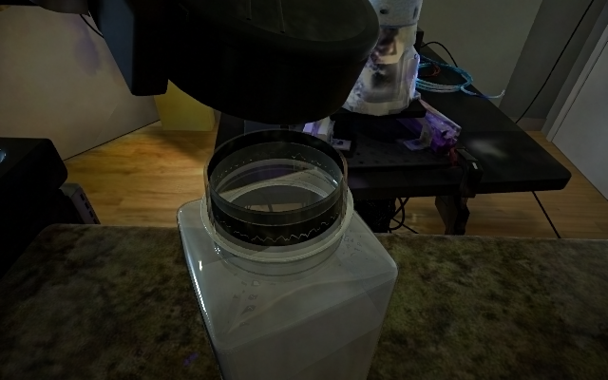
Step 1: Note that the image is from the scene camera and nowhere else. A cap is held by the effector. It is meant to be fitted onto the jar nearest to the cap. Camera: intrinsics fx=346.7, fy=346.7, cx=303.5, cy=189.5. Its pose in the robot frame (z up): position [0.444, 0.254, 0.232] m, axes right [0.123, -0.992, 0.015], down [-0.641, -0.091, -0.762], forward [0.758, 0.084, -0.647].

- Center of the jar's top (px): (276, 164)
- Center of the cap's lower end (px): (255, 53)
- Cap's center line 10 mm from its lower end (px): (264, 18)
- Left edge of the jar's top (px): (202, 168)
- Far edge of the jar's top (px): (273, 128)
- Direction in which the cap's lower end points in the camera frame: [-0.32, 0.58, 0.75]
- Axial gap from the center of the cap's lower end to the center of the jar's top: 37.2 mm
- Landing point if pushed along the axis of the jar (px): (264, 165)
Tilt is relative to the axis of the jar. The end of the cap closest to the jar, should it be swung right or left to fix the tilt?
It should be swung right.
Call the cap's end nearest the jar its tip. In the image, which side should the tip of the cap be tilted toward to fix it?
Right
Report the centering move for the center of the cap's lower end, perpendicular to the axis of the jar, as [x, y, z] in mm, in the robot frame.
[0.9, -4.0, 0.0]
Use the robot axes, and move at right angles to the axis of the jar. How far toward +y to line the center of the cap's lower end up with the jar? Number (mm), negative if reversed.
-4.0
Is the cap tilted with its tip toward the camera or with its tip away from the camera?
It's tilted 14° with its tip away from the camera.
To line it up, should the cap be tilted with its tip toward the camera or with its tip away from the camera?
Tilt it 14° with its tip toward the camera.
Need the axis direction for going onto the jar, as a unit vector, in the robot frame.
[0.00, 0.00, -1.00]
